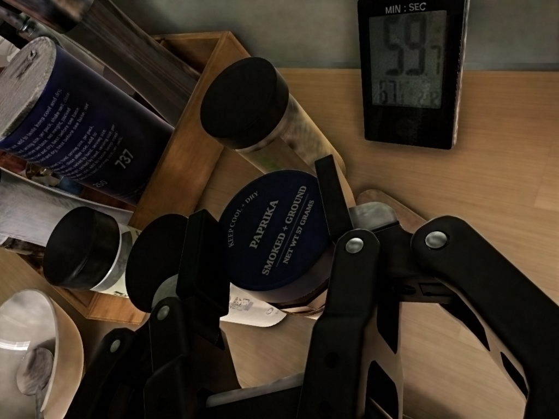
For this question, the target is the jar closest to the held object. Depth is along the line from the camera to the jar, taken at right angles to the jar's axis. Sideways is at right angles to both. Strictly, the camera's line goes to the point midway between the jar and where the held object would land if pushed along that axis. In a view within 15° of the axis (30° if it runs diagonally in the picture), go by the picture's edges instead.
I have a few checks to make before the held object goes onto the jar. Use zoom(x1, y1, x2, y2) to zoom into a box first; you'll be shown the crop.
zoom(180, 110, 410, 340)
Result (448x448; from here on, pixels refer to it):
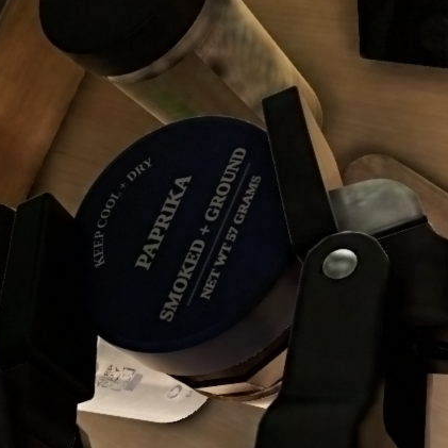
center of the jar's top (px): (214, 279)
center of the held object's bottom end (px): (203, 253)
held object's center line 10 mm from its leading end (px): (181, 231)
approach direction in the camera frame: [0.49, 0.34, 0.80]
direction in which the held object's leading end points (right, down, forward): [0.44, 0.48, 0.76]
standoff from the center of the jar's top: 5.8 mm
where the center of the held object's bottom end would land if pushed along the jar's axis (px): (217, 260)

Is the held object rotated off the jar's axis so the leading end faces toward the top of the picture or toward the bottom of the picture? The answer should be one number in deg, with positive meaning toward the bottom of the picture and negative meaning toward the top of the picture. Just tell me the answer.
8.9

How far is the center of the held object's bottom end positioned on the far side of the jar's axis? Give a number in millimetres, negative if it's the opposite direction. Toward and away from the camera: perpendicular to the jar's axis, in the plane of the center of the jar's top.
1.5

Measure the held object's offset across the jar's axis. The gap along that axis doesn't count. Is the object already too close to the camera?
No
